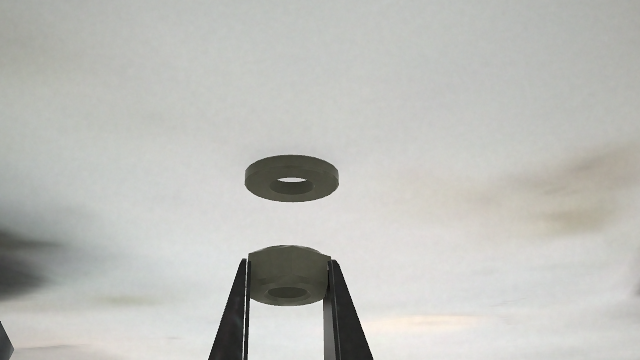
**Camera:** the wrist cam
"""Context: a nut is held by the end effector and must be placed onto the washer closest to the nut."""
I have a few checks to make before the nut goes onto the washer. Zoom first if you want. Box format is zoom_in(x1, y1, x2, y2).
zoom_in(150, 60, 400, 310)
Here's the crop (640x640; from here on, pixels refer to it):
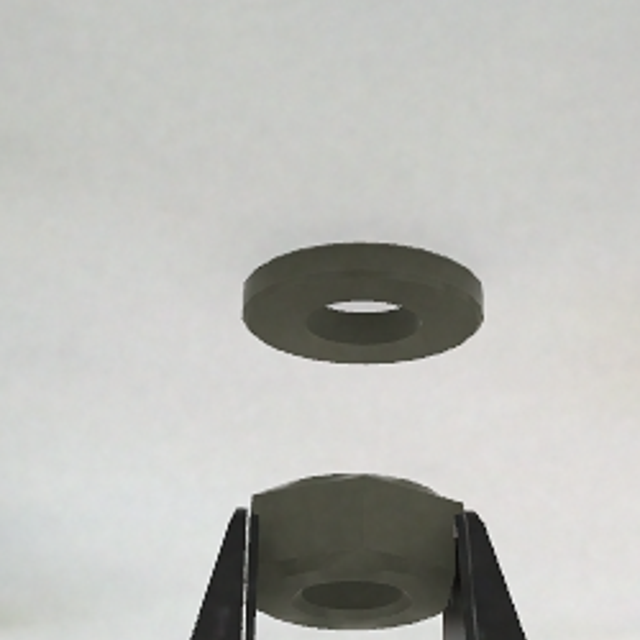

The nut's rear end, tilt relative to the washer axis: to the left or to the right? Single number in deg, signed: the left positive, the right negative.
0

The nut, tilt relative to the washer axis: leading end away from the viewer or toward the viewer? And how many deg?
5° away

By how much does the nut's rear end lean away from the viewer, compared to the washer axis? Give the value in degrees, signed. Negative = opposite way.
-5

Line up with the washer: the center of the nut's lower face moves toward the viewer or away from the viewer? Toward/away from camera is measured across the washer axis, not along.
away

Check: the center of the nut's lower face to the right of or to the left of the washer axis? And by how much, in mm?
1 mm left

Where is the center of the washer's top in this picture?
(363, 323)

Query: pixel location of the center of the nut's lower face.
(353, 509)

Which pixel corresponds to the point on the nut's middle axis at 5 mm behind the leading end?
(352, 579)

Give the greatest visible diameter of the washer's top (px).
243

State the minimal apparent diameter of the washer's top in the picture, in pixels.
90

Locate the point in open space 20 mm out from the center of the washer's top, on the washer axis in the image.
(361, 597)

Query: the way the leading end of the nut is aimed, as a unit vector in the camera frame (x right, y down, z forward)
[-0.01, -0.88, 0.47]

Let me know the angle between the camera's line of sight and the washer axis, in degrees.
68

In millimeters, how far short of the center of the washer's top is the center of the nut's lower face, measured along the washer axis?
14 mm

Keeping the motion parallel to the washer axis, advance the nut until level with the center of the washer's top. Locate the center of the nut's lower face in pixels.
(354, 315)
